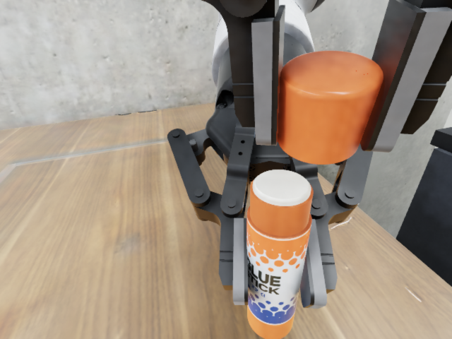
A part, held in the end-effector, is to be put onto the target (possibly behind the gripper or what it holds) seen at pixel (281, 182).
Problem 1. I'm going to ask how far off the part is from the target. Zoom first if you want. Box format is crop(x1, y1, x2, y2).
crop(210, 20, 420, 230)
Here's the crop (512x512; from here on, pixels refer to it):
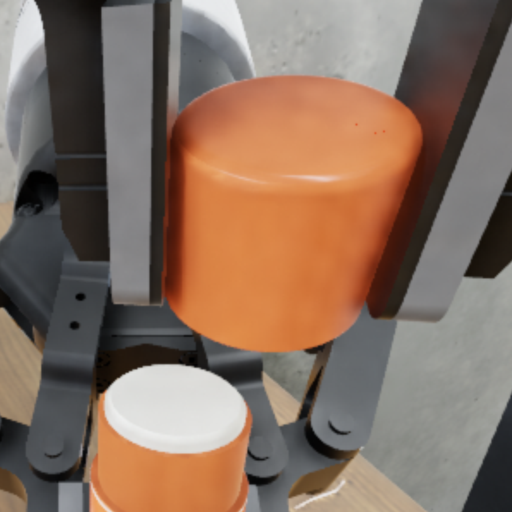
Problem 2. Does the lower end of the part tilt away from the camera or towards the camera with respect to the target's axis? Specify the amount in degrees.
17° away
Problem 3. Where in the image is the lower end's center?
(259, 284)
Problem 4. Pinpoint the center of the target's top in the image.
(173, 396)
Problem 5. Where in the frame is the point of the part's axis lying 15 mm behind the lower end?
(277, 193)
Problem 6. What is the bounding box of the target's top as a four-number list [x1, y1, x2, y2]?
[104, 361, 245, 439]
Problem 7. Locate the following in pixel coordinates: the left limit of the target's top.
(105, 388)
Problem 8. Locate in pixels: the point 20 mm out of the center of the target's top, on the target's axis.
(182, 282)
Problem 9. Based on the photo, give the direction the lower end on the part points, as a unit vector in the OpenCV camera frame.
[0.12, 0.68, 0.73]
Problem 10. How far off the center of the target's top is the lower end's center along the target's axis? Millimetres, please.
19.5 mm
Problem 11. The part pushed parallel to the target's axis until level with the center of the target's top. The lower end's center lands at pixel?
(242, 396)
